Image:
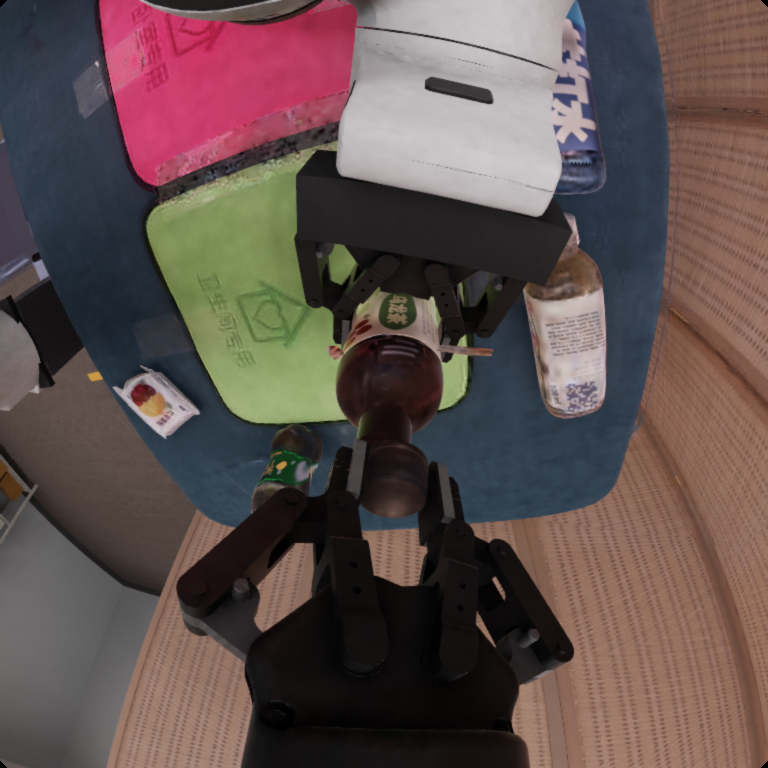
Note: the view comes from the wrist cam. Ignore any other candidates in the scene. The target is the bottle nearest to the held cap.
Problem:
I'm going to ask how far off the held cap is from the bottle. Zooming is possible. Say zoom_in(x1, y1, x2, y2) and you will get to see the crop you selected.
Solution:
zoom_in(340, 350, 490, 500)
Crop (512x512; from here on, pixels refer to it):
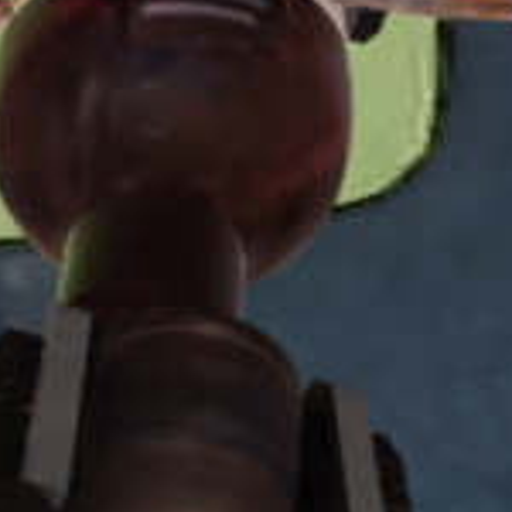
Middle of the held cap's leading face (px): (187, 385)
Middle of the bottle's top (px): (145, 351)
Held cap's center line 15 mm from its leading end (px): (179, 467)
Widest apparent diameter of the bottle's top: 193 px
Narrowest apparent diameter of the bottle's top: 128 px
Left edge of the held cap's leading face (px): (73, 373)
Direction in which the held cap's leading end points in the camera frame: [0.09, -0.60, 0.80]
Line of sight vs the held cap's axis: 49 deg
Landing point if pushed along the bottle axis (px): (188, 366)
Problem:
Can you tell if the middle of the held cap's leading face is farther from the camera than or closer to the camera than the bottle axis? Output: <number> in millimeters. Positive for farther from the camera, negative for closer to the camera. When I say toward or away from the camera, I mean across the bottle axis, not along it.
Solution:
2
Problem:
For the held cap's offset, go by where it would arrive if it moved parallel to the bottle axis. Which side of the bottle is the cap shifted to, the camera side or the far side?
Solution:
The far side, 2 mm.
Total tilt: 1 deg
